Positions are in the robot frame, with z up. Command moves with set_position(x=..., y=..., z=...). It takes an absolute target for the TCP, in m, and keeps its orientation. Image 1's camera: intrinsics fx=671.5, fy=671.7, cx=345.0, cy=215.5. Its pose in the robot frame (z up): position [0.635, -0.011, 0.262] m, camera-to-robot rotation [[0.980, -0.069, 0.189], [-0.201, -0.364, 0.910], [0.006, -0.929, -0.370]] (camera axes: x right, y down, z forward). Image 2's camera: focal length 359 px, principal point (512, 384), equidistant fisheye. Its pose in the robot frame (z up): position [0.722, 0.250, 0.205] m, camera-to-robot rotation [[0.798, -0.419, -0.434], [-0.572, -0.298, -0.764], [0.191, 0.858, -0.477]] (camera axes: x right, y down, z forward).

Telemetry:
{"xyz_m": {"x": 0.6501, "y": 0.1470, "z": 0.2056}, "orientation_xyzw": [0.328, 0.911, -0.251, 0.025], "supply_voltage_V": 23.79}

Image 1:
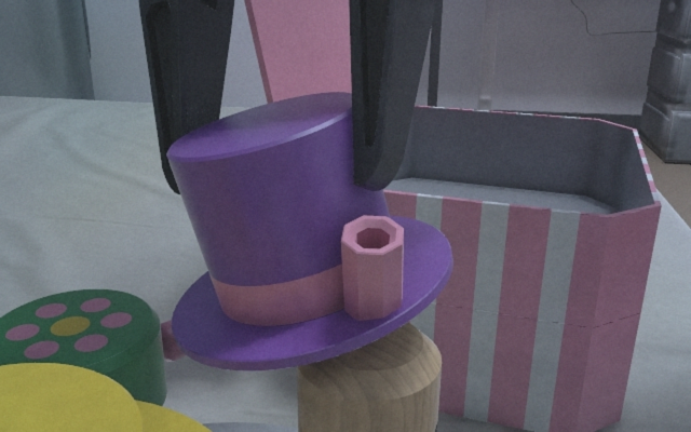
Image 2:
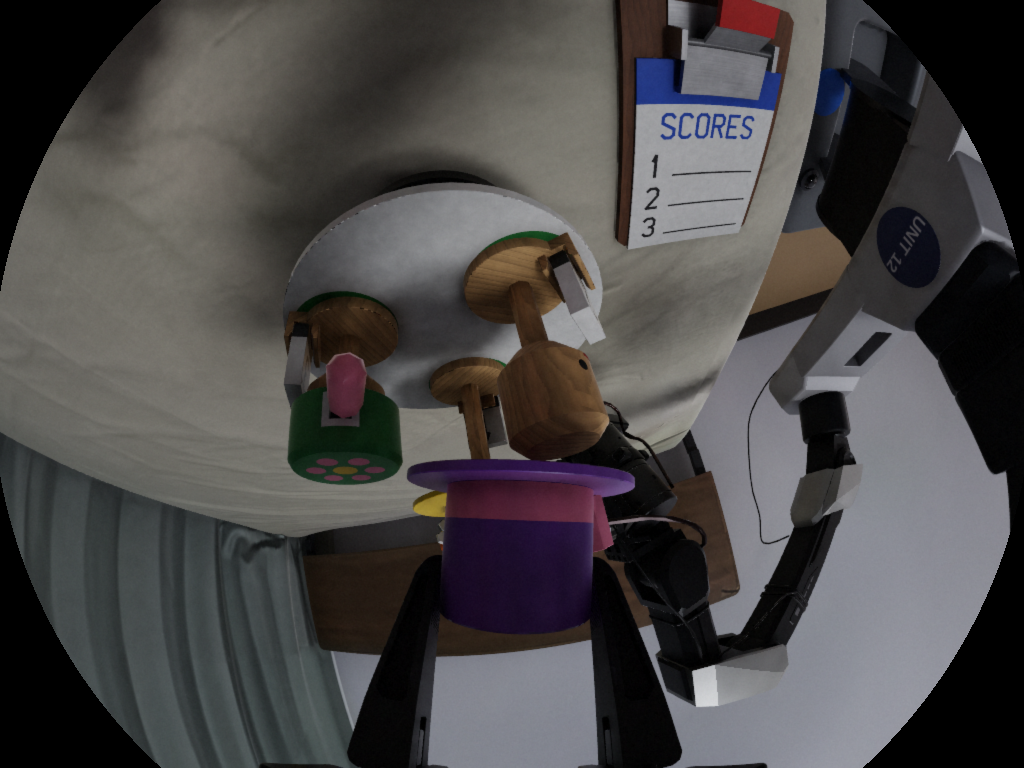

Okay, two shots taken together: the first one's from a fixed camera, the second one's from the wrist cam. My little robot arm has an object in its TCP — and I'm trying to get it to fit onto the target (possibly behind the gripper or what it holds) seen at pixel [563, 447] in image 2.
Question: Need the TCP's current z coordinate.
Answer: 0.2056 m
